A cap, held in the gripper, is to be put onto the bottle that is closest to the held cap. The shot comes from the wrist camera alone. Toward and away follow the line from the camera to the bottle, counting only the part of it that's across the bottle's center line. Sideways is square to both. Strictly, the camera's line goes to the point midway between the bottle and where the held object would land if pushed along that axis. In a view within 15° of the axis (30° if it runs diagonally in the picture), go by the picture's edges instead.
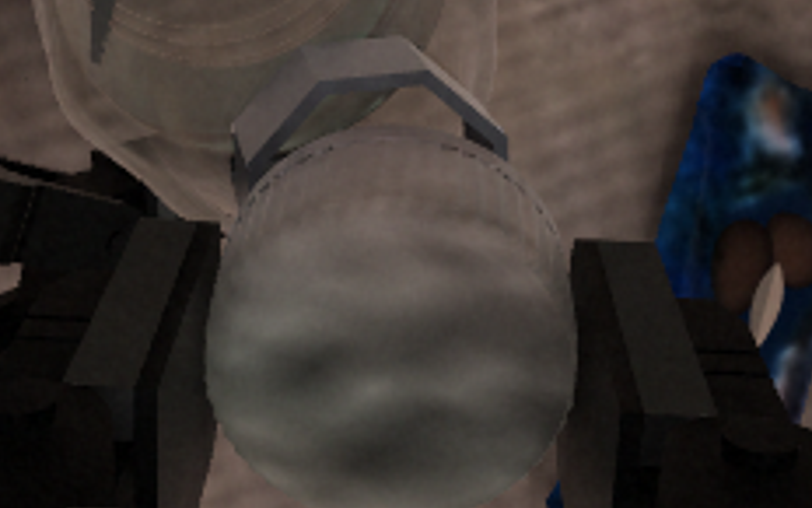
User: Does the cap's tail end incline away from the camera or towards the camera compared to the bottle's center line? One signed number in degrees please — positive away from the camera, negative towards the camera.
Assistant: +1
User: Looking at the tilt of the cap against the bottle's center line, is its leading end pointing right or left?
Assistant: Right
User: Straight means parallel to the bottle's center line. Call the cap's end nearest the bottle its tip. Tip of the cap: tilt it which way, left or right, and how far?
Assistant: 13° to the left
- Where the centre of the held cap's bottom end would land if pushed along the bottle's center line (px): (384, 263)
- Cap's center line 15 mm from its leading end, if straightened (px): (425, 346)
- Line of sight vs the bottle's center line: 21 degrees
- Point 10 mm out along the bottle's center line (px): (400, 238)
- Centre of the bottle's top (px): (381, 201)
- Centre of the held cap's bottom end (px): (393, 282)
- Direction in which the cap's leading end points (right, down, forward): [0.05, -0.43, 0.90]
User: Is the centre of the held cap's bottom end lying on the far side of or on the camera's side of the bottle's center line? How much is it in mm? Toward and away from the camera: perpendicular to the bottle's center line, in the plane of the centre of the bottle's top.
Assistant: Far side, 6 mm
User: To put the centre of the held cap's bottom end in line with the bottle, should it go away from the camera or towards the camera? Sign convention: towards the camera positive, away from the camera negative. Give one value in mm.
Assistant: +6
